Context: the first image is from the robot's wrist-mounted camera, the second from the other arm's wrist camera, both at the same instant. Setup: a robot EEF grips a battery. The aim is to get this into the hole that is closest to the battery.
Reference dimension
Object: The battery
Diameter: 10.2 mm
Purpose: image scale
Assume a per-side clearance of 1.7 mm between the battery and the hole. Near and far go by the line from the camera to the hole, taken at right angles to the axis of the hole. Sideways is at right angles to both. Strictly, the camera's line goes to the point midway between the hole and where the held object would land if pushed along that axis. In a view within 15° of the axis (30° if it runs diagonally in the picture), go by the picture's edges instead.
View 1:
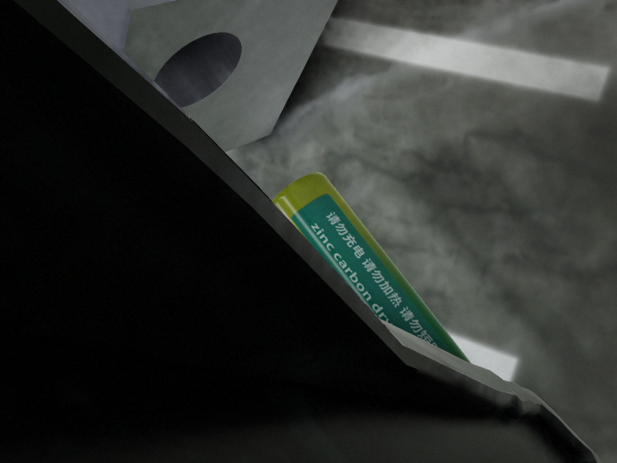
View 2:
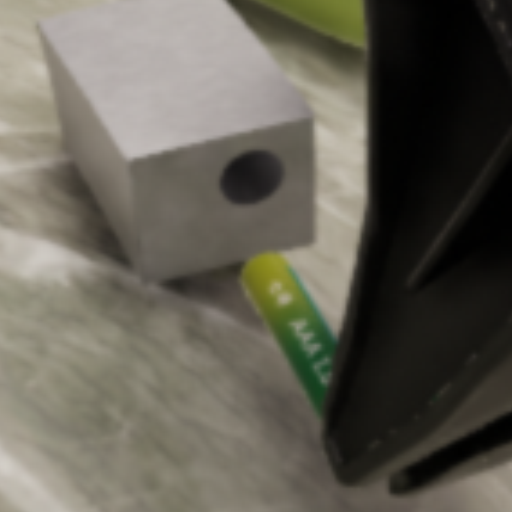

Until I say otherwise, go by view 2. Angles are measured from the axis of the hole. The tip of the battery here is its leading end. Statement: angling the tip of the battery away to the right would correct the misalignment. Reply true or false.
true
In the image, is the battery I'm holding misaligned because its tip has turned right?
No
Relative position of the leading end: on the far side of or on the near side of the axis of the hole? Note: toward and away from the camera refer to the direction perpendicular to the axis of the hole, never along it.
Far side
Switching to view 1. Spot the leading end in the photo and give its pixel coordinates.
(292, 194)
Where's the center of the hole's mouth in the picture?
(197, 72)
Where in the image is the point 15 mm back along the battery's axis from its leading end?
(358, 282)
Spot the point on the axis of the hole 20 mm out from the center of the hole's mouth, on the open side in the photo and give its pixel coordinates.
(286, 191)
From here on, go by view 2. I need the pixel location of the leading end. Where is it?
(264, 271)
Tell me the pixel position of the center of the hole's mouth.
(252, 177)
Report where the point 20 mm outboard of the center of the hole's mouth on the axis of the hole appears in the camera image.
(298, 250)
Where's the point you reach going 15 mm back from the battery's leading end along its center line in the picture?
(300, 330)
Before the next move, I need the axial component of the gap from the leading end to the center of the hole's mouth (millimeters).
19
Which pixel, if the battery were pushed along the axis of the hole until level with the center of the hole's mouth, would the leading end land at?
(223, 203)
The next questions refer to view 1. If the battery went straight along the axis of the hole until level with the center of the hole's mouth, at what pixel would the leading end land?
(216, 94)
